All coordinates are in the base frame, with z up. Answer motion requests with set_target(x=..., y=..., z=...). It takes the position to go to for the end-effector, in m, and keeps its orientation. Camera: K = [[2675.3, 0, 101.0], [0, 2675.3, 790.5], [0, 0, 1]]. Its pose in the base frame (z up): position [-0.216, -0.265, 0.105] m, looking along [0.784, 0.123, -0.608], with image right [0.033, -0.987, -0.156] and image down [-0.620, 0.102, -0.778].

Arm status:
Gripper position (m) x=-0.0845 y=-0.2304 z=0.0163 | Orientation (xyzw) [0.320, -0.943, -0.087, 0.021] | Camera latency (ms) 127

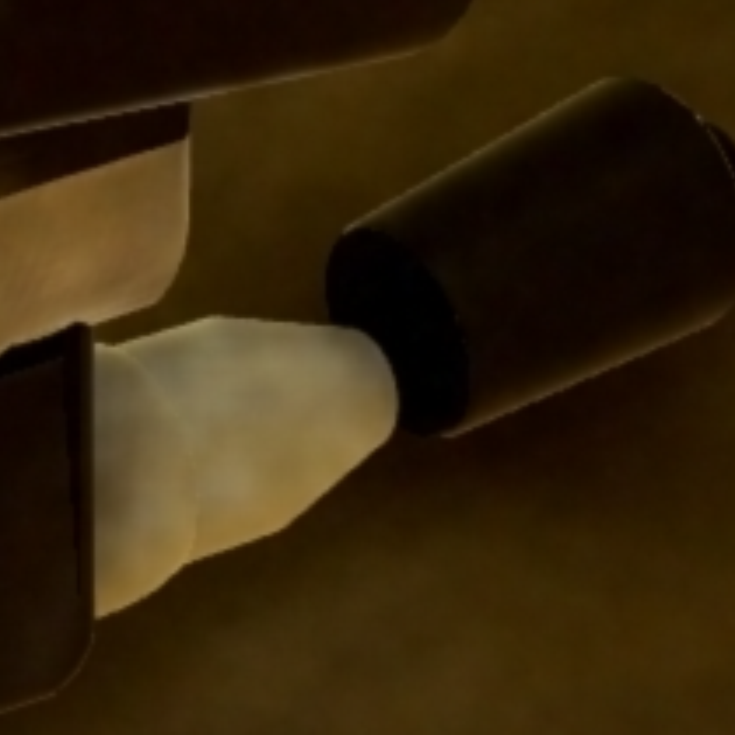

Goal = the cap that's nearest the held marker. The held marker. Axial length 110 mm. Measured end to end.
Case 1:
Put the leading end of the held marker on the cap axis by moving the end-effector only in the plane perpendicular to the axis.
set_target(x=-0.0857, y=-0.2312, z=0.0198)
